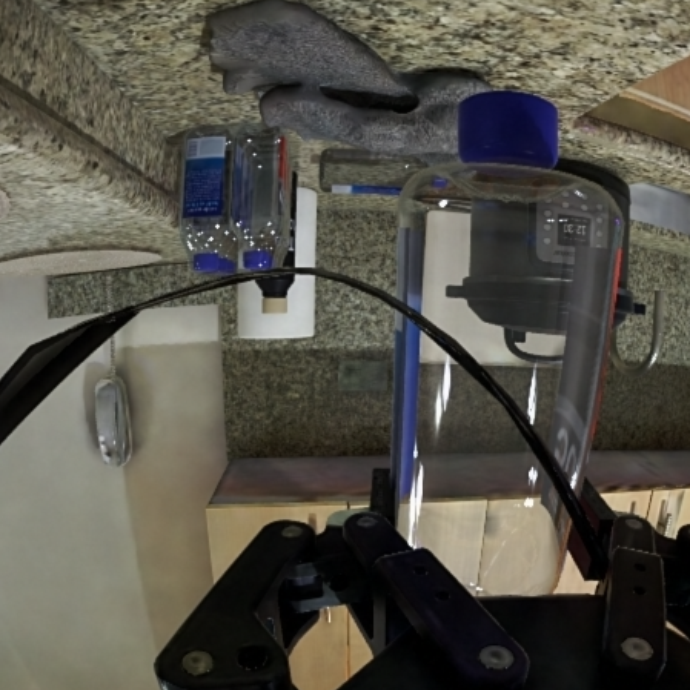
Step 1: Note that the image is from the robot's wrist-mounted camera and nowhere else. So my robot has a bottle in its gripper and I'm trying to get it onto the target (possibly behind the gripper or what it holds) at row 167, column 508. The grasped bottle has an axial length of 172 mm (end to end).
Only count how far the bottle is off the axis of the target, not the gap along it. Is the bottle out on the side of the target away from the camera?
No
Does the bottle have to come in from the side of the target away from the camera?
No
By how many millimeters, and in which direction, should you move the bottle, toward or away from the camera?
8 mm away from the camera
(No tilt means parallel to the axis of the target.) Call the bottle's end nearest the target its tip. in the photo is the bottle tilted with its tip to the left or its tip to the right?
right
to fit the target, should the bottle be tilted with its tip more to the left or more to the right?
left
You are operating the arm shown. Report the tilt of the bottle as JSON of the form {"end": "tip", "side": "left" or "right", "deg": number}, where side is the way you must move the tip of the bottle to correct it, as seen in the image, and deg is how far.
{"end": "tip", "side": "left", "deg": 2}
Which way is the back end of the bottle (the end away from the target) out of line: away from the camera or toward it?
Away from the camera
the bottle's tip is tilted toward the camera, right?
yes
